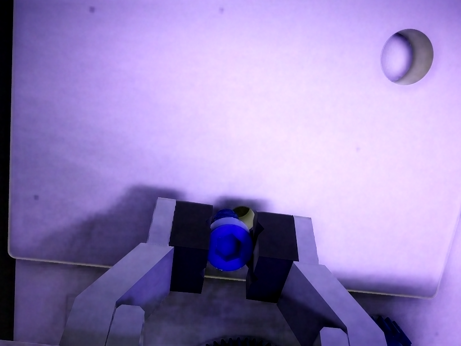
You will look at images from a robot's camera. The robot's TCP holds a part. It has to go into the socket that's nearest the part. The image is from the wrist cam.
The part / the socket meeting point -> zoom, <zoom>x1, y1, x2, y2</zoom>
<zoom>180, 170, 290, 280</zoom>
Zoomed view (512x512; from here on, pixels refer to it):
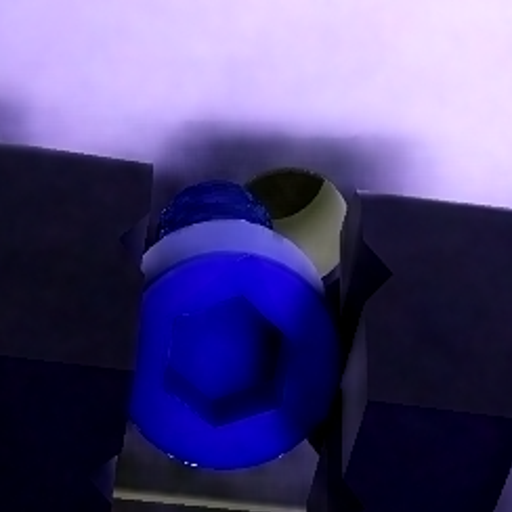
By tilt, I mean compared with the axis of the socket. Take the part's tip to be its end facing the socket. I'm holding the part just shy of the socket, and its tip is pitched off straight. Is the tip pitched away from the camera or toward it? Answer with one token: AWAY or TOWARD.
AWAY
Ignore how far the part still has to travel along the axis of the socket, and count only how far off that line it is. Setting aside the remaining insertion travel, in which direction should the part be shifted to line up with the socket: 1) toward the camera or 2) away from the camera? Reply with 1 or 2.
2
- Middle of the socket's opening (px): [287, 229]
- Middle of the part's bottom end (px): [215, 237]
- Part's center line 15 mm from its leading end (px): [223, 295]
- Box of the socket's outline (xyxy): [224, 169, 349, 287]
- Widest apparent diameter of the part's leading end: 119 px
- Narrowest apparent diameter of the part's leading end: 113 px
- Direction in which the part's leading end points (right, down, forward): [-0.04, -0.13, 0.99]
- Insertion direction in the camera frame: [-0.07, -0.25, 0.96]
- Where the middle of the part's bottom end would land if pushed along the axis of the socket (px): [212, 221]
